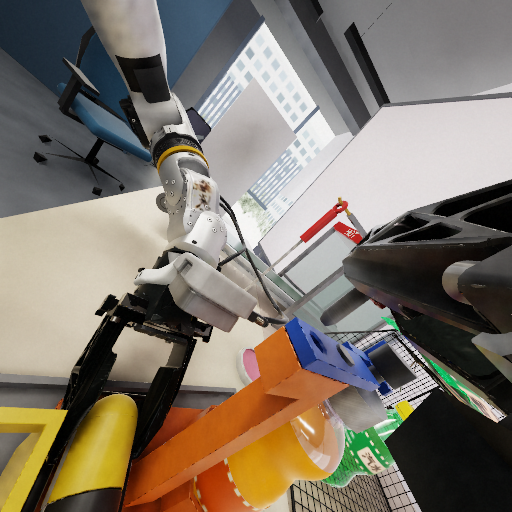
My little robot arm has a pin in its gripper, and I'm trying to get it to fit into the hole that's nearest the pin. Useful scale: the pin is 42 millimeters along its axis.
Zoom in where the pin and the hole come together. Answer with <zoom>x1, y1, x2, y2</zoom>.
<zoom>270, 270, 380, 380</zoom>
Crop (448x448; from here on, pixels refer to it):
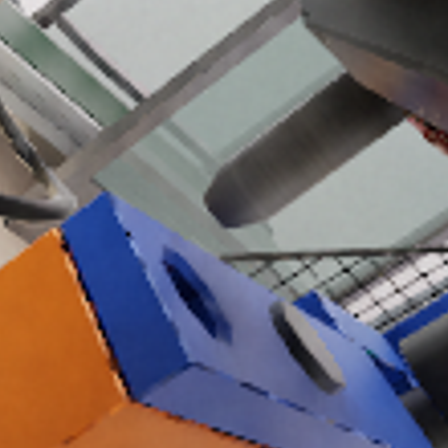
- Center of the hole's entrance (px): [196, 294]
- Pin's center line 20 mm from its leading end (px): [368, 99]
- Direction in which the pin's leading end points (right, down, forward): [-0.71, 0.67, 0.23]
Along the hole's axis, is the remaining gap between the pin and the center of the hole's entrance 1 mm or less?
No
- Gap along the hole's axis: 5 mm
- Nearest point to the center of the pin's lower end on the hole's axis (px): [238, 265]
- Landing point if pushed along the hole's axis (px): [177, 241]
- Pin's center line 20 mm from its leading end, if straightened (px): [371, 102]
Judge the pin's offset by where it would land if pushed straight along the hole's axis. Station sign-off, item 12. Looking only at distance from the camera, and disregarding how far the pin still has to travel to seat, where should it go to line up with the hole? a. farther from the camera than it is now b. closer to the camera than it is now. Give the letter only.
b
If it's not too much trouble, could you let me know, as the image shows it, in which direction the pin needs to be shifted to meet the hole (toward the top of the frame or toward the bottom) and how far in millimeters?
Toward the bottom of the frame, 5 mm
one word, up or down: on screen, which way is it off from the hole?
up
